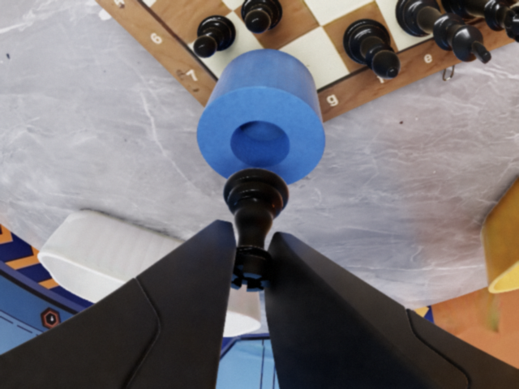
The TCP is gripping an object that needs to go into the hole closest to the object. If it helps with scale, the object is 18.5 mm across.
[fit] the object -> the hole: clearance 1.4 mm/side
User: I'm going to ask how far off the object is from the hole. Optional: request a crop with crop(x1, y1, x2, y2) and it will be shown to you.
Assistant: crop(170, 80, 420, 330)
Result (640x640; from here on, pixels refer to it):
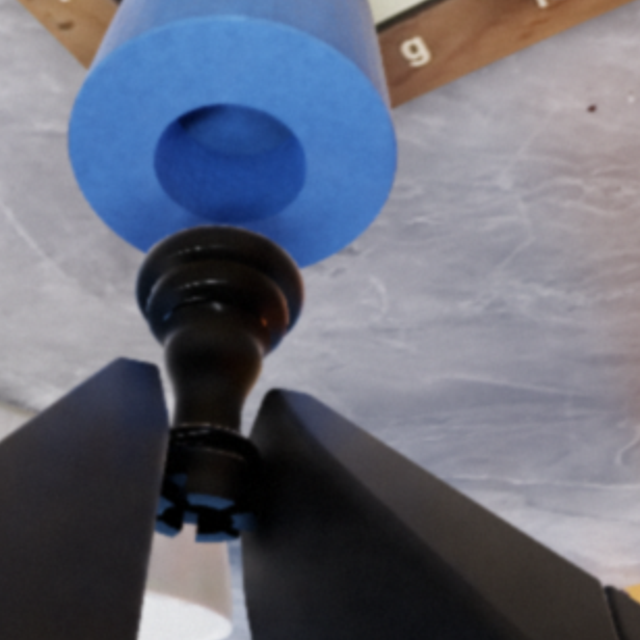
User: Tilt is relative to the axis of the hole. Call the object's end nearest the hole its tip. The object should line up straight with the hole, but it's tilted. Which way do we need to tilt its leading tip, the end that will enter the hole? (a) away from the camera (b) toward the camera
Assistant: b
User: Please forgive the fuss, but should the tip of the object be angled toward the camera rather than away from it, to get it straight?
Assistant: Yes
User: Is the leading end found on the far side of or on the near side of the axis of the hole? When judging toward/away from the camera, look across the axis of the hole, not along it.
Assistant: Near side
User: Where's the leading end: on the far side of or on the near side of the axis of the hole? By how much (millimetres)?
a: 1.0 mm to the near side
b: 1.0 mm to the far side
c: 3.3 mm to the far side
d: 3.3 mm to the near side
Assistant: d
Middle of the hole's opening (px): (229, 167)
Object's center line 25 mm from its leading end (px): (200, 486)
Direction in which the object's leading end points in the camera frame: [0.07, -0.73, 0.68]
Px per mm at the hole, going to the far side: 5.5
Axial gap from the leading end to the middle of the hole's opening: 24.3 mm
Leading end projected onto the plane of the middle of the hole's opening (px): (236, 149)
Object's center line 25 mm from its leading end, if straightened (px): (196, 491)
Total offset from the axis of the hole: 3.4 mm
